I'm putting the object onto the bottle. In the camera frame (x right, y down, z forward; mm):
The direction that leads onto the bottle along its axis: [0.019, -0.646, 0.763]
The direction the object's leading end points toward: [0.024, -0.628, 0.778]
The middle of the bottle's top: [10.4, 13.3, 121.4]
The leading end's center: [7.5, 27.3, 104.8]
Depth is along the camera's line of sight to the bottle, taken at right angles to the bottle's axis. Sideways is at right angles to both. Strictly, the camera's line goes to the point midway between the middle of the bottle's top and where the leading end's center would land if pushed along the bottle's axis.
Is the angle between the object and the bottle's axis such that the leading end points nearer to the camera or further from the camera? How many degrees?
further, 1 deg
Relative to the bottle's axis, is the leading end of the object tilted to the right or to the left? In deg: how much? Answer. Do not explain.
0 deg
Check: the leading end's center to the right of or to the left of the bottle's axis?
left
